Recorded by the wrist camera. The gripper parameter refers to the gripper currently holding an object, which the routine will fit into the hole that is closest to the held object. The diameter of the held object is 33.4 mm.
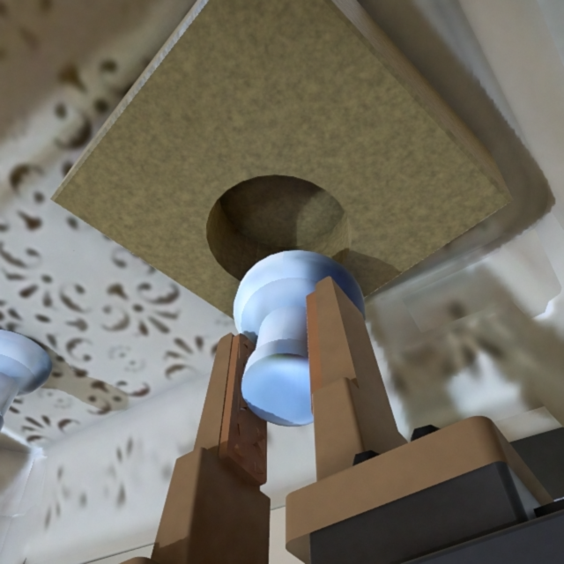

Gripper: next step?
Swing the object's tail end 3° right and 14° away from the camera, pivoting on its leading end. Move the object 6.9 mm left and 13.6 mm toward the camera. Then slide it straight in.
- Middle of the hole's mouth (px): (278, 238)
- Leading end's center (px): (299, 308)
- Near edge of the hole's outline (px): (281, 174)
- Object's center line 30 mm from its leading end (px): (289, 382)
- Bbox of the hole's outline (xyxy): [206, 175, 351, 291]
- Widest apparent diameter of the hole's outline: 145 px
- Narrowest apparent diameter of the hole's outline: 115 px
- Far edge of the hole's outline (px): (275, 291)
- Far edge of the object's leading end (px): (294, 360)
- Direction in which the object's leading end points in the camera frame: [0.10, -0.47, 0.88]
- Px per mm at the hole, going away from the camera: 3.1
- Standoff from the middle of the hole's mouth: 11.6 mm
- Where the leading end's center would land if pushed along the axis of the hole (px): (301, 279)
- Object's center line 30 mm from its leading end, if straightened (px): (295, 405)
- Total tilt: 14°
